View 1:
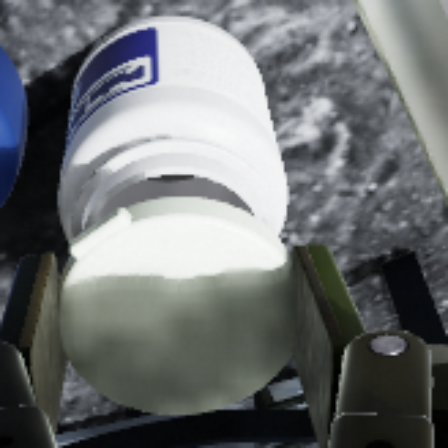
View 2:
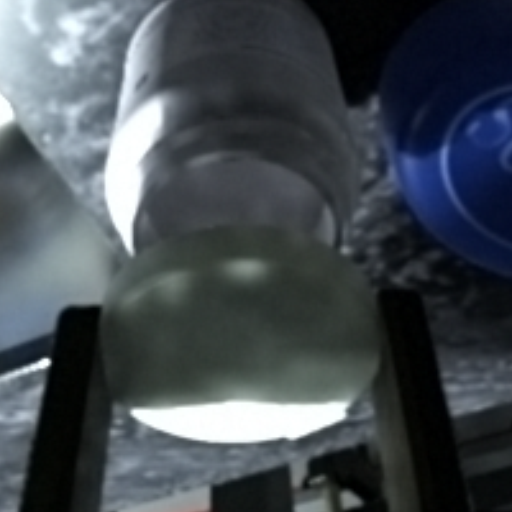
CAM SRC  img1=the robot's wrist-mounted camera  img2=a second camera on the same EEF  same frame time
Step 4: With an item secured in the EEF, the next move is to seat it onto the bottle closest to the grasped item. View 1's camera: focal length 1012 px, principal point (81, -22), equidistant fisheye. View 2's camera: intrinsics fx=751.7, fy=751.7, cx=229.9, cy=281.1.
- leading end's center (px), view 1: (179, 300)
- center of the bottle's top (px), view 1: (175, 247)
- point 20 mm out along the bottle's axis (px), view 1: (178, 310)
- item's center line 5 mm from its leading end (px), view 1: (179, 315)
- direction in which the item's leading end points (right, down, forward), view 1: [0.07, -0.28, 0.96]
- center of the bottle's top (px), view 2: (236, 242)
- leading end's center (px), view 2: (237, 325)
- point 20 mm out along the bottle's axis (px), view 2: (239, 323)
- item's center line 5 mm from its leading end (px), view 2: (239, 350)
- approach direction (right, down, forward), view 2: [-0.01, -0.67, 0.74]
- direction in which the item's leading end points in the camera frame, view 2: [-0.03, -0.72, 0.69]
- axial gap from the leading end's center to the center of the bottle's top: 19 mm
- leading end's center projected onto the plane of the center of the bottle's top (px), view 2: (235, 249)
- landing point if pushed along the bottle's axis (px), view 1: (175, 240)

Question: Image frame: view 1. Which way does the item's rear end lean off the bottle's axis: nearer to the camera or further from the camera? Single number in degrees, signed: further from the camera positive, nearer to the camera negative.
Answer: -4

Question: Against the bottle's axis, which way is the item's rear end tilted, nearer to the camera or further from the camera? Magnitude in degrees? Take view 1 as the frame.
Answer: nearer, 4°

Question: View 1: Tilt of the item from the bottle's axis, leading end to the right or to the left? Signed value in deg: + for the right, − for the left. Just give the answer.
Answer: 1

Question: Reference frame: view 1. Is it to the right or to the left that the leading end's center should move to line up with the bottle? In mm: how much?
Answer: 0 mm

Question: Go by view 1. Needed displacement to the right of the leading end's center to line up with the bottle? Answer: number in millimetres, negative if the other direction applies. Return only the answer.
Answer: 0

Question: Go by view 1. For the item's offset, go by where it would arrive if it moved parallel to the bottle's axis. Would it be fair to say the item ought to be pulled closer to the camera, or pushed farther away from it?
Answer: pushed

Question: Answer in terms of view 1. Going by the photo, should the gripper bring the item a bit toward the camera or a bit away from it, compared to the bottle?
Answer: A bit away from the camera, 2 mm.
